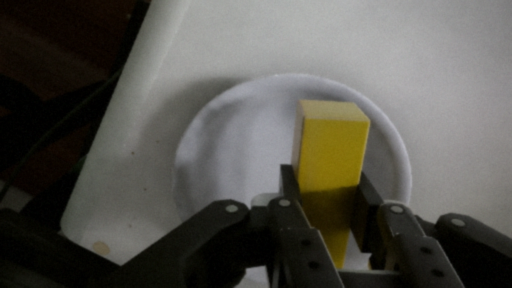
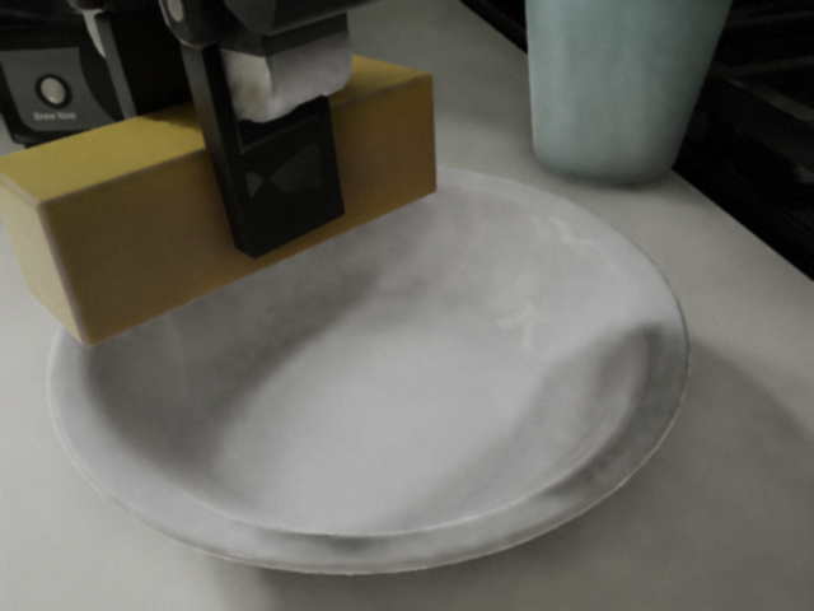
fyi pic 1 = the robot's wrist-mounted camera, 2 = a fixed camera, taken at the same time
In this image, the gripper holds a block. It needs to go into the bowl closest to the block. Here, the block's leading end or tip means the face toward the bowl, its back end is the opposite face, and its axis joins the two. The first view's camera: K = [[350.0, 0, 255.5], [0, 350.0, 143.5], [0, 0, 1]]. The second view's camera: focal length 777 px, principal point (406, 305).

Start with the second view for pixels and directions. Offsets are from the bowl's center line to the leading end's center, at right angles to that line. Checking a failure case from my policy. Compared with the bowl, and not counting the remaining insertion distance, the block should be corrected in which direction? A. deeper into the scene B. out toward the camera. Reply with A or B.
A
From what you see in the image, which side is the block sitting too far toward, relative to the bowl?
The left
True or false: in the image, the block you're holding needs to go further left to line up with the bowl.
False
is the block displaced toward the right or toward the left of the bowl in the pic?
toward the left
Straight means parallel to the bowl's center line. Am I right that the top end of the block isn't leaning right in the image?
Yes
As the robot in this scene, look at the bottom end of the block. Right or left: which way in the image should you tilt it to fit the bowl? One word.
left
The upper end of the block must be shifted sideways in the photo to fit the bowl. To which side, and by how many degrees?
Right, 2°
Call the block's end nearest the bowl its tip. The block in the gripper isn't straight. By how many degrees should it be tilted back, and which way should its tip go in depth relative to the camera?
4°, tip away from the camera
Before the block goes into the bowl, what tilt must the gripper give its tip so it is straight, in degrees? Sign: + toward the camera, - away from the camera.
-4°
